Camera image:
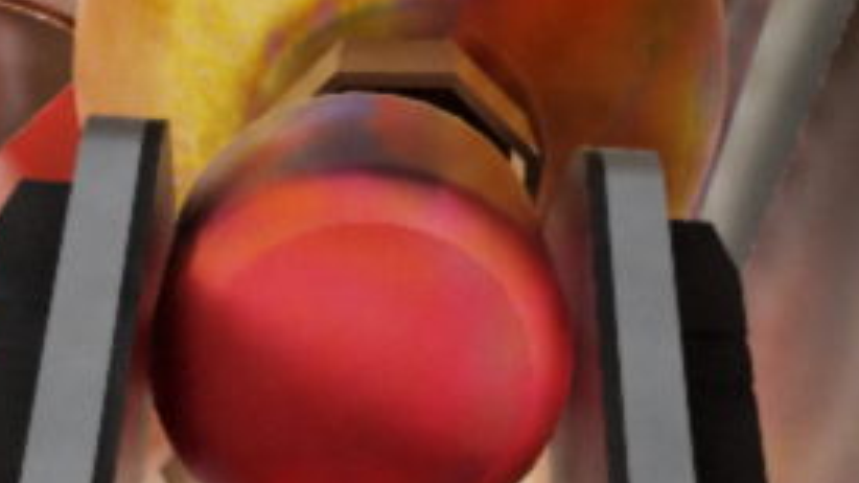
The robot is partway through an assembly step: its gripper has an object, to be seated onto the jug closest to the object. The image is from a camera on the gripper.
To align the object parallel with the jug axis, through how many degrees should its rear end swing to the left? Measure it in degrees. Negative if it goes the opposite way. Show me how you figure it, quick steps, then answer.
Leading end at (357, 265)
20 mm back along its center line: (364, 367)
If it were straight, that would be at (349, 350)
The difference has a component of 15.9 px to the right
At about 12.06 px/mm, that's 15.9 / 12.06 = 1.3 mm
Its rear end leans asin(1.3 / 20) = 4° that way, so its leading end points to the left
So: 4
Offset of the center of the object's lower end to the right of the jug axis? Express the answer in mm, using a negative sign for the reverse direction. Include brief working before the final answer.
Leading end at (357, 265), jug at (395, 211)
Gap along the axis ≈ 4.1 mm
Pushed straight on, it lands at (359, 250)
Its miss has a component of 33.6 px to the left
Scale that way ≈ 10.11 px/mm
Offset = 33.6 / 10.11 = 3.3 mm
So: -3.3
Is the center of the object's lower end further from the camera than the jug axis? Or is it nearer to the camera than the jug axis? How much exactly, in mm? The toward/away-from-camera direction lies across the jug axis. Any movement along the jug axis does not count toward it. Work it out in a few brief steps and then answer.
Leading end at (357, 265), jug at (395, 211)
Gap along the axis ≈ 4.1 mm
Pushed straight on, it lands at (359, 250)
Its miss has a component of 40.7 px further from the camera
Scale that way ≈ 9.62 px/mm
Offset = 40.7 / 9.62 = 4.2 mm
So: Further, 4.2 mm
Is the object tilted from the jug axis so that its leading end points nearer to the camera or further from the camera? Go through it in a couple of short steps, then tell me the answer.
Leading end at (357, 265)
20 mm back along its center line: (364, 367)
If it were straight, that would be at (349, 350)
The difference has a component of 17.0 px further from the camera
At about 11.26 px/mm, that's 17.0 / 11.26 = 1.5 mm
Its rear end leans asin(1.5 / 20) = 4° that way, so its leading end points nearer to the camera
So: Nearer
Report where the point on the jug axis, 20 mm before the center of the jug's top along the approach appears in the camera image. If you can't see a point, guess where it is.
(393, 286)
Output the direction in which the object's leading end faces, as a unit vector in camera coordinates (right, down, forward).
[-0.06, -0.29, 0.96]
